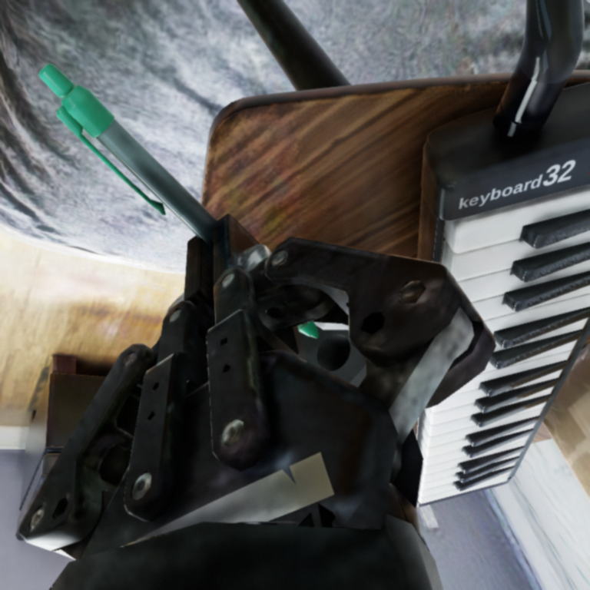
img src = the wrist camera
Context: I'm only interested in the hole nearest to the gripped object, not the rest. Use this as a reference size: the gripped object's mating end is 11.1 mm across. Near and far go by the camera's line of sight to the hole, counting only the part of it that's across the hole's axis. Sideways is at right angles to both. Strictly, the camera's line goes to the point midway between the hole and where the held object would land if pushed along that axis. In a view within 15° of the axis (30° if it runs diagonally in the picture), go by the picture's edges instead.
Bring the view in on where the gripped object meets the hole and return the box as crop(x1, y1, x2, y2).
crop(260, 280, 380, 400)
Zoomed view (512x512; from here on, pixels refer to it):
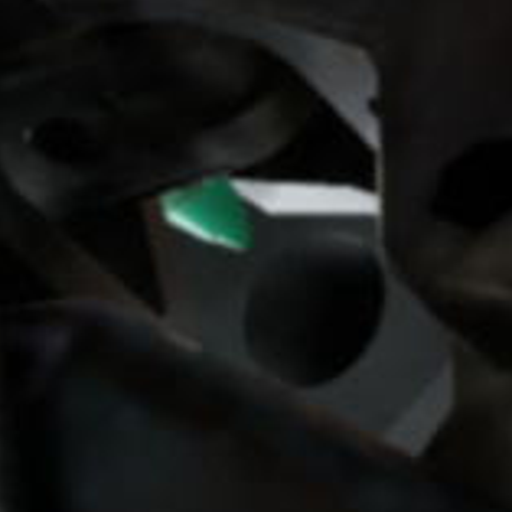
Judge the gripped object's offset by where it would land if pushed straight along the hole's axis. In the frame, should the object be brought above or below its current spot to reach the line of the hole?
Below
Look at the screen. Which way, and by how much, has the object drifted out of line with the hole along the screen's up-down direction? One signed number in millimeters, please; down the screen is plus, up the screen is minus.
-2 mm
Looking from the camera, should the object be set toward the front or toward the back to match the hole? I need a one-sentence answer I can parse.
It should be set toward the front.
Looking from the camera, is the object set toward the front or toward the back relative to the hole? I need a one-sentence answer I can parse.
It is set toward the back.
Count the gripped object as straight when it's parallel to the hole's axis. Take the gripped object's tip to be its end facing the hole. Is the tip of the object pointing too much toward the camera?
Yes
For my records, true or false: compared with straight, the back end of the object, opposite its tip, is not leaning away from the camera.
False
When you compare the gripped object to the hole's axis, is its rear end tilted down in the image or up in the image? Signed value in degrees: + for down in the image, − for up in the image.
-9
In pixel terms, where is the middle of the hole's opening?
(313, 309)
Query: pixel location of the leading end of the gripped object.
(245, 241)
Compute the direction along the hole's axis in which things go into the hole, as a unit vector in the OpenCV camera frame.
[0.58, 0.42, 0.70]
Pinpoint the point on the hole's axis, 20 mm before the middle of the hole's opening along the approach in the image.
(200, 236)
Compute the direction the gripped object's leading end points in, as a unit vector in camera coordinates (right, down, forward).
[0.58, 0.59, 0.55]
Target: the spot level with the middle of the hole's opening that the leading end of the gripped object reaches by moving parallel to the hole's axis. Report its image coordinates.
(262, 253)
